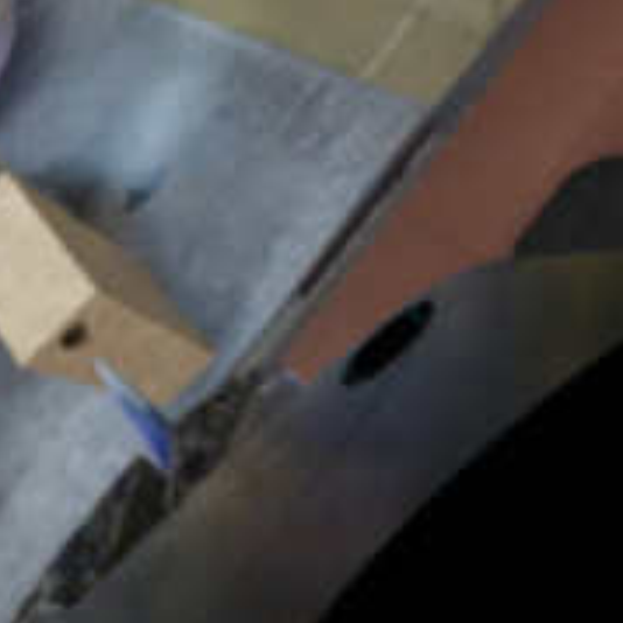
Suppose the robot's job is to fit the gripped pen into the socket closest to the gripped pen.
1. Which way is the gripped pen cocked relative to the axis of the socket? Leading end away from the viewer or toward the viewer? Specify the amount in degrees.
Toward, 6 degrees

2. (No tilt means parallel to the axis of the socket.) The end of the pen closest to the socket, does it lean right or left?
It leans left.

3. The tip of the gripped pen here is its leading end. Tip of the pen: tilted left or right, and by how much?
Left by 4°

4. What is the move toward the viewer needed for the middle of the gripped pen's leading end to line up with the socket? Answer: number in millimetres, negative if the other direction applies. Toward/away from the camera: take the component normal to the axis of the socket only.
-3.0

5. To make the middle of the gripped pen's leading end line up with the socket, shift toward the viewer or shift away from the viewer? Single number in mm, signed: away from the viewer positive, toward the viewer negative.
3.0
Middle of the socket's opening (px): [77, 335]
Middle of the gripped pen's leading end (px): [95, 358]
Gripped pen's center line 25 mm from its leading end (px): [157, 432]
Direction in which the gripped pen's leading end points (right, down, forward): [-0.64, -0.64, 0.42]
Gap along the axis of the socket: 10.5 mm
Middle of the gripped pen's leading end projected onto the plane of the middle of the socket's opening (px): [75, 329]
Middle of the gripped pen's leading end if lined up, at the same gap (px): [97, 363]
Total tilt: 8 degrees
